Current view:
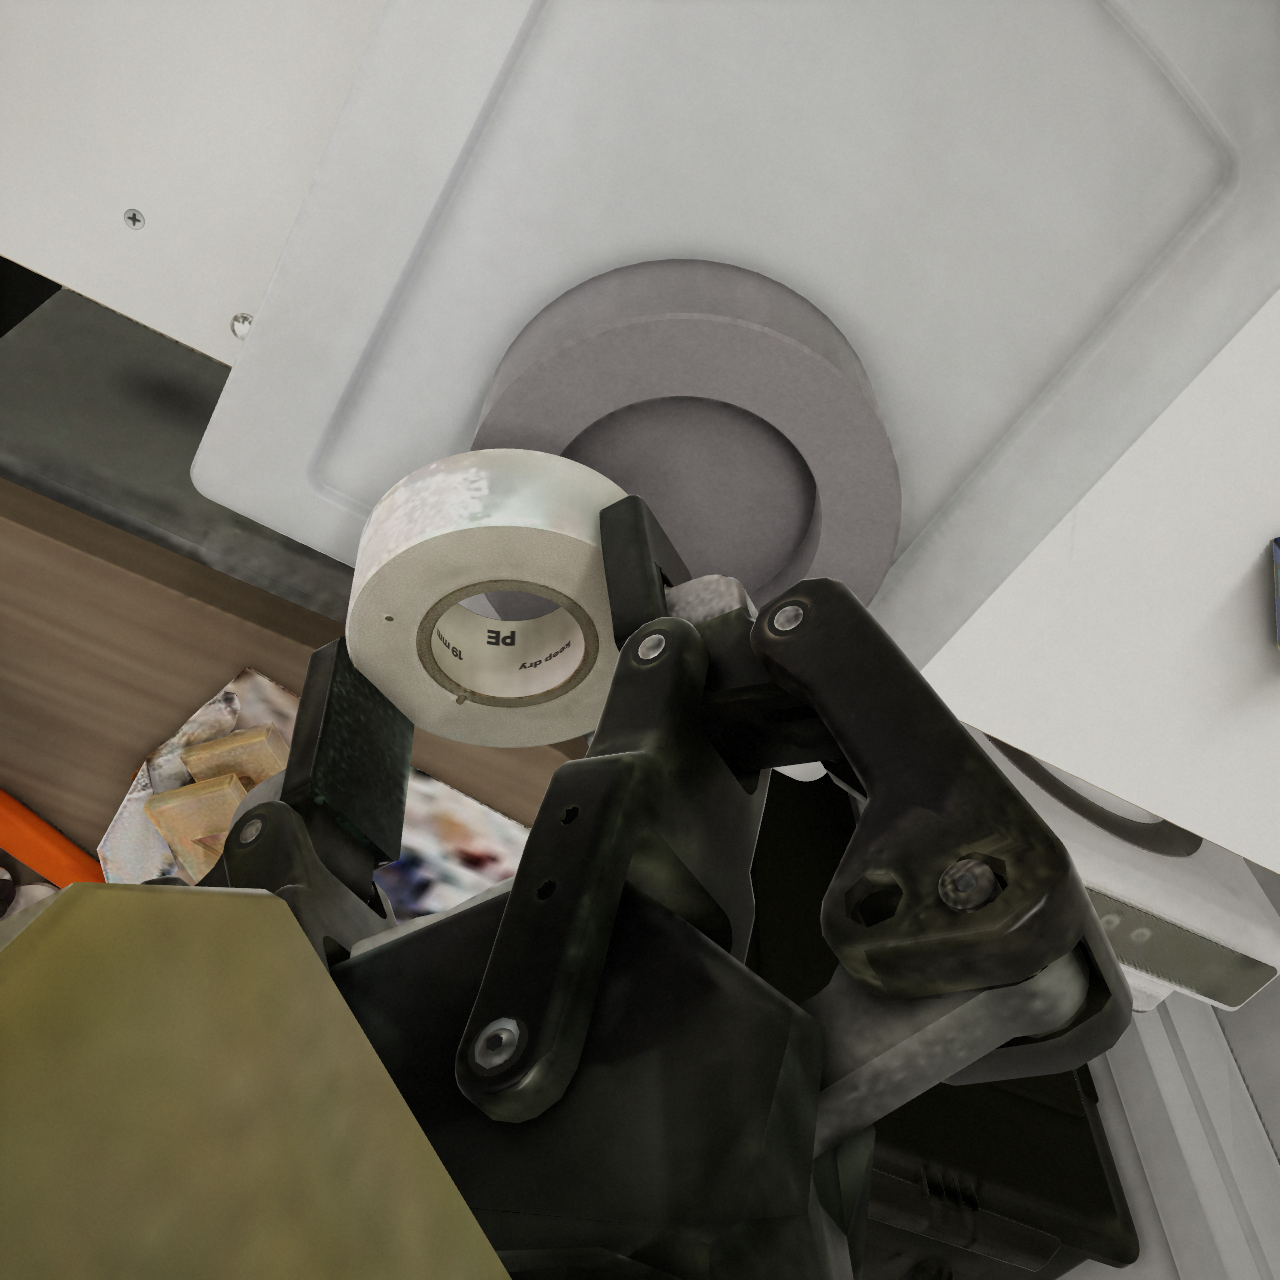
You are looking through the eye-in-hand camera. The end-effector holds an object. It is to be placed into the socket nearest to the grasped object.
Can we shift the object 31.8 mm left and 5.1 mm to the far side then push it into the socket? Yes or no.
No. That move goes the wrong way. Tilt the object's tail end 5° left and 9° to the near side, pivoting on its leading end. Move the object 31.8 mm right and 5.1 mm to the far side. Then push it straight in.
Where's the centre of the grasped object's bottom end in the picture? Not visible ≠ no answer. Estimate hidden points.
(510, 569)
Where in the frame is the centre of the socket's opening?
(679, 527)
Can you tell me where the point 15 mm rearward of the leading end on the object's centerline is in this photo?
(508, 626)
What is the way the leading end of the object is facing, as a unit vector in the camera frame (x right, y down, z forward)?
[-0.05, -0.71, 0.71]
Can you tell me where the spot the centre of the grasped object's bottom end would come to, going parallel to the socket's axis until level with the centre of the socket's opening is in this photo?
(526, 490)
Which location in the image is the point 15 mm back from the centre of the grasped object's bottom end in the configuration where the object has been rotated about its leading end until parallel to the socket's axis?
(501, 615)
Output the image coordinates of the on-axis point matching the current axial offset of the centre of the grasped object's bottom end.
(680, 608)
